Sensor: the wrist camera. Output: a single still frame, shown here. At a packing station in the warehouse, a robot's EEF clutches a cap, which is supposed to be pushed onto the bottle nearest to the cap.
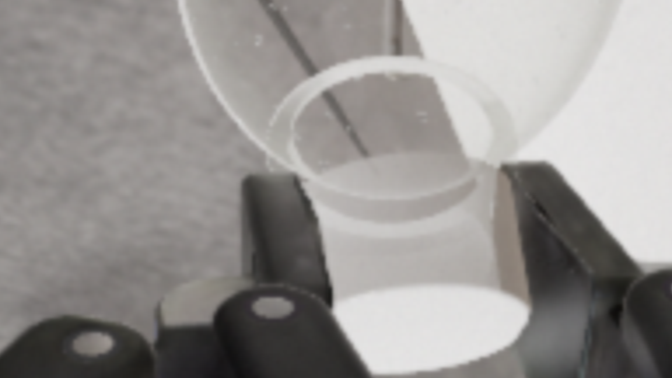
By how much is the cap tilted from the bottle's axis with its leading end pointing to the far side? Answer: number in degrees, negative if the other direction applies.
-16
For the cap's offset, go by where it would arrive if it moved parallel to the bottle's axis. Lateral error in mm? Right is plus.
0.9 mm
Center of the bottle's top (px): (389, 159)
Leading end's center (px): (395, 208)
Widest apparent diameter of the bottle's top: 252 px
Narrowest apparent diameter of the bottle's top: 174 px
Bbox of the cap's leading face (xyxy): [282, 151, 513, 256]
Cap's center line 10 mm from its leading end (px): (403, 278)
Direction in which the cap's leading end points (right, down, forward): [-0.02, -0.91, 0.40]
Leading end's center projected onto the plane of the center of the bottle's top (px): (396, 159)
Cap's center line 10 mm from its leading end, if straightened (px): (394, 266)
